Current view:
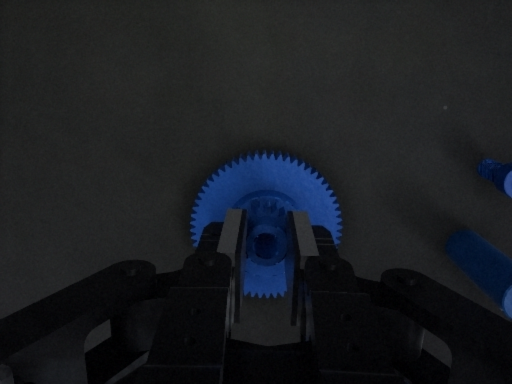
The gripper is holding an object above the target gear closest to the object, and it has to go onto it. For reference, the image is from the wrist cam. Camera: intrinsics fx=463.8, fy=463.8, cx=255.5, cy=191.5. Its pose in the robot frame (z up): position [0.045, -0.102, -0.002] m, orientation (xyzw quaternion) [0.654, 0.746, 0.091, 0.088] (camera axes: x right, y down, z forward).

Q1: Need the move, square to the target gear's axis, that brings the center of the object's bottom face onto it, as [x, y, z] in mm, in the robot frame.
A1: [4.4, 0.9, 0.0]
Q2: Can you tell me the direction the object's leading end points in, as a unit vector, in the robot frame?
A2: [0.03, 0.00, -1.00]
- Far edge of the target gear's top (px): (267, 277)
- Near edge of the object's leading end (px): (264, 199)
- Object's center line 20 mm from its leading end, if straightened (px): (266, 247)
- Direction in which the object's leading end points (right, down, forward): [0.00, -0.23, 0.97]
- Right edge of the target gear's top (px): (309, 236)
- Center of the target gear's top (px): (266, 237)
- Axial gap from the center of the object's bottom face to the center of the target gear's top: 1 mm
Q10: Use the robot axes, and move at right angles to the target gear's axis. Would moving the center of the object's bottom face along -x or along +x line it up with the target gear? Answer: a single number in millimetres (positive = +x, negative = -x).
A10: +4
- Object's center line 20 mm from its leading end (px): (266, 245)
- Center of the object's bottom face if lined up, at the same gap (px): (266, 239)
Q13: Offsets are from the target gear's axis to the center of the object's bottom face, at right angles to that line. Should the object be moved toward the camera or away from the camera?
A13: away from the camera
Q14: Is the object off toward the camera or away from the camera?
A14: toward the camera
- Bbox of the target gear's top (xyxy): [223, 196, 308, 277]
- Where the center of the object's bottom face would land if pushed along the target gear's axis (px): (265, 226)
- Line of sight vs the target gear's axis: 20°
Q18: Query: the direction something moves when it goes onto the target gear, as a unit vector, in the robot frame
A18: [0.00, 0.00, -1.00]
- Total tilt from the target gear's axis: 1°
